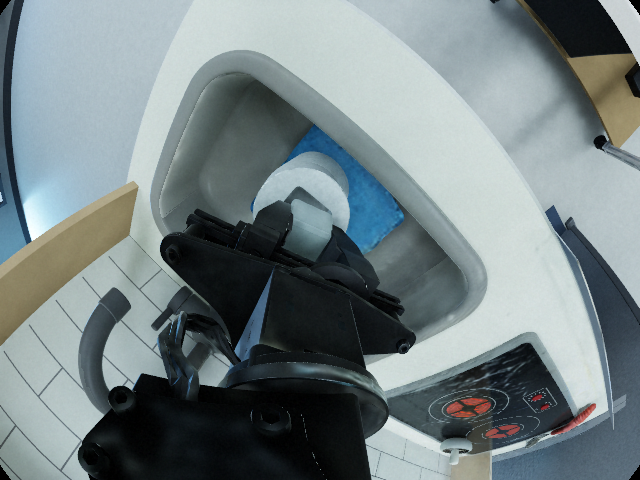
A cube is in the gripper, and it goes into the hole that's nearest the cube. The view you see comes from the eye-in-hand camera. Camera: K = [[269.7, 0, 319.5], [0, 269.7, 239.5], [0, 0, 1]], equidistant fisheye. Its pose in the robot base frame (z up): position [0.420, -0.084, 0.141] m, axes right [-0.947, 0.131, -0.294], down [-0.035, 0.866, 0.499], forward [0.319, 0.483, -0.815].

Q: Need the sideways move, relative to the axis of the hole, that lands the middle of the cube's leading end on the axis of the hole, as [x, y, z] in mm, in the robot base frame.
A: [2.0, -2.9, 0.5]
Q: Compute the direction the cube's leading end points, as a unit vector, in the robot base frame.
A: [0.24, -0.07, -0.97]
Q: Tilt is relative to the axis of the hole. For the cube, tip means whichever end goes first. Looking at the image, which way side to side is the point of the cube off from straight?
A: Right
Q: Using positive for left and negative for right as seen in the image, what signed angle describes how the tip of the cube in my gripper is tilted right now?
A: -6°
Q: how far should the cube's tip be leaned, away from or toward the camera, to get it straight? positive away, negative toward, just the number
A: +11°
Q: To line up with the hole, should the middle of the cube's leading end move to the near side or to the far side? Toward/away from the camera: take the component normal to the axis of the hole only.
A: Near side
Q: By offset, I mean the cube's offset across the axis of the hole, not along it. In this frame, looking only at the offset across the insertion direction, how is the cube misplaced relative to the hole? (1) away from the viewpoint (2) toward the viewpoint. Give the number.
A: 1
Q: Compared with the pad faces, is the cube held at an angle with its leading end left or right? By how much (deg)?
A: 0 deg
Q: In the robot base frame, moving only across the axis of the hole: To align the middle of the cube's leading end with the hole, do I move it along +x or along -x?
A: +x
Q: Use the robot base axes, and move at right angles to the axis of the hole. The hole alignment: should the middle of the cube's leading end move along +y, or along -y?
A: -y
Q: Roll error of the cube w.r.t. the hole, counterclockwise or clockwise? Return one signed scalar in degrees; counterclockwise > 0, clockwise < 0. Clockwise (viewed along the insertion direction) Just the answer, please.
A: 15
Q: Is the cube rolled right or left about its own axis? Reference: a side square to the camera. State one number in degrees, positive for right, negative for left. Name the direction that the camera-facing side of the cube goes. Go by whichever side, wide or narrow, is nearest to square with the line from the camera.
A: 15
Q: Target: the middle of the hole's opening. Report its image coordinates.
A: [301, 216]
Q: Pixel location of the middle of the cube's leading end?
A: [305, 222]
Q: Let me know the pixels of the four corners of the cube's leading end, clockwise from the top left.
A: [294, 196], [333, 214], [315, 245], [278, 229]
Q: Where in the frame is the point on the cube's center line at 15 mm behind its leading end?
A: [302, 236]
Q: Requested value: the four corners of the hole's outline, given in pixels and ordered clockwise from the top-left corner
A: [298, 184], [334, 214], [304, 246], [268, 219]
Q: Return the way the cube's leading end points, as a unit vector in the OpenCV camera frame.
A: [0.05, -0.55, 0.83]
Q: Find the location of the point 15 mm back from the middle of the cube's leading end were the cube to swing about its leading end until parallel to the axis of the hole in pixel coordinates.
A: [305, 231]
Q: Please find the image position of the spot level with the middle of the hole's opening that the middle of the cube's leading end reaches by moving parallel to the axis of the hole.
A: [305, 220]
